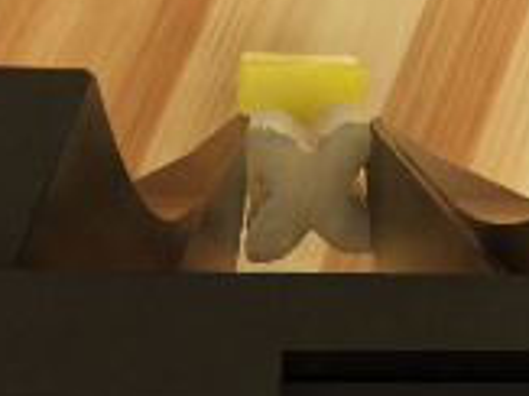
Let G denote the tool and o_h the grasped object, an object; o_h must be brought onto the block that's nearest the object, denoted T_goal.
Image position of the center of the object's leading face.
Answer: (304, 160)
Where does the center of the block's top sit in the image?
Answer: (300, 130)
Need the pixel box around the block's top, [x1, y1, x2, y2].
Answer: [231, 60, 365, 200]
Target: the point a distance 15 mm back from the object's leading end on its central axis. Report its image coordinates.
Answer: (307, 177)
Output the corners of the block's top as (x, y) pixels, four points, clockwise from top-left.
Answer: (239, 60), (365, 64), (361, 200), (231, 199)
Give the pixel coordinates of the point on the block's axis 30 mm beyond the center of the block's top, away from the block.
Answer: (307, 157)
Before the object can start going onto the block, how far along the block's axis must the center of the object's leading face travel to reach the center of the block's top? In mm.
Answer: Hard to tell from nearly end-on: probably 0 to 16 mm. A side view would settle it.
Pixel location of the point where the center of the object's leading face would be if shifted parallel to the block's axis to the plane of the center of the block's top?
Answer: (304, 158)
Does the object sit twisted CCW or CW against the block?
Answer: It sits twisted 5° CCW.
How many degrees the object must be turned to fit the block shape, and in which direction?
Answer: 5° clockwise
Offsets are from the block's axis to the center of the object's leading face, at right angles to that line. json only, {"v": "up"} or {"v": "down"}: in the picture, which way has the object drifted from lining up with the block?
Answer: {"v": "down"}
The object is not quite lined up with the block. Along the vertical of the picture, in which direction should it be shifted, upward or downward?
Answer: Upward
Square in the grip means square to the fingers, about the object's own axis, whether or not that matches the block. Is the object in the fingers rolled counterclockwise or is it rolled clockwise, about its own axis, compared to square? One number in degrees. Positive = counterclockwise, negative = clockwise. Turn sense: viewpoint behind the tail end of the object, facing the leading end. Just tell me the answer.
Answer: 5
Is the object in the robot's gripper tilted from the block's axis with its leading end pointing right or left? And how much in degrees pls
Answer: Right, 1°
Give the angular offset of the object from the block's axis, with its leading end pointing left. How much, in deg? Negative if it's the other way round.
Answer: -1
